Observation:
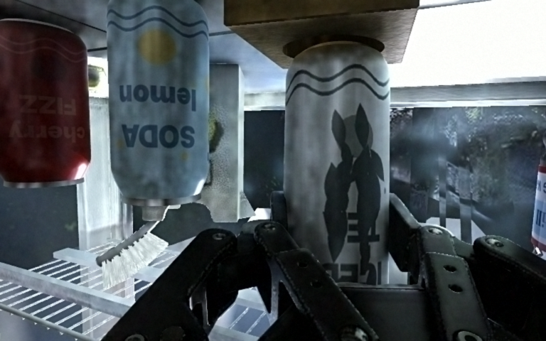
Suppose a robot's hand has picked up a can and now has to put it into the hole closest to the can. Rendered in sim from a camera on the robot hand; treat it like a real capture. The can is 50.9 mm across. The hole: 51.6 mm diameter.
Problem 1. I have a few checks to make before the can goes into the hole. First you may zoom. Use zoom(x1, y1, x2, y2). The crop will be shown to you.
zoom(190, 0, 530, 340)
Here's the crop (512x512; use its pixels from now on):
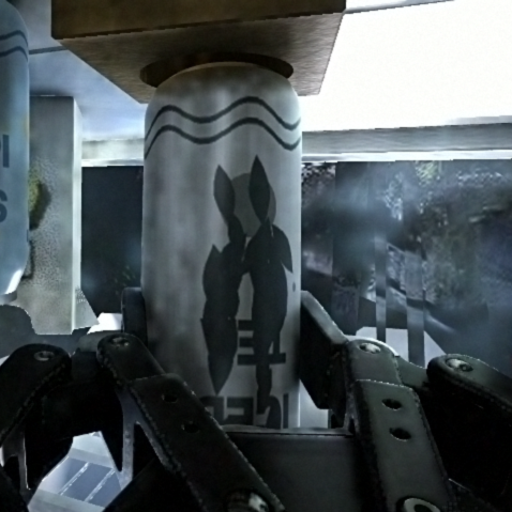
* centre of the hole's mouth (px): (213, 75)
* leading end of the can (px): (221, 86)
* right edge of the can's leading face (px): (284, 83)
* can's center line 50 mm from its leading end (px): (219, 234)
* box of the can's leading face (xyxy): [160, 58, 285, 107]
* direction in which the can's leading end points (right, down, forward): [0.02, -1.00, 0.04]
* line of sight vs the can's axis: 68°
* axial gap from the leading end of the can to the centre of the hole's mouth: 0.0043 m
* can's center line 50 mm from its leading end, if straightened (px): (215, 234)
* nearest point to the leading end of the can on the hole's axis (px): (213, 88)
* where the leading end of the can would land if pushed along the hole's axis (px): (221, 72)

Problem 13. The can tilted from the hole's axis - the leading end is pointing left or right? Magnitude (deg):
left, 1°

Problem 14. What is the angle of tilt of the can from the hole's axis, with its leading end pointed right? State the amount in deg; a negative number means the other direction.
-1

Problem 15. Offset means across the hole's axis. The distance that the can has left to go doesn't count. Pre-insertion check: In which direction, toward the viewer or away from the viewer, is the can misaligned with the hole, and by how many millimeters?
Toward the viewer, 3.6 mm

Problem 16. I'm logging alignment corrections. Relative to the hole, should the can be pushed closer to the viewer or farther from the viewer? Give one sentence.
It should be pushed farther from the viewer.

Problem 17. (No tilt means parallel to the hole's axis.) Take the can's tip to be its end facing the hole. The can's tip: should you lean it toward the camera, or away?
toward

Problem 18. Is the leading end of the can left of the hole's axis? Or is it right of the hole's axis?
right

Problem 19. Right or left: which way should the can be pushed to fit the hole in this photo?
It should be pushed to the left.
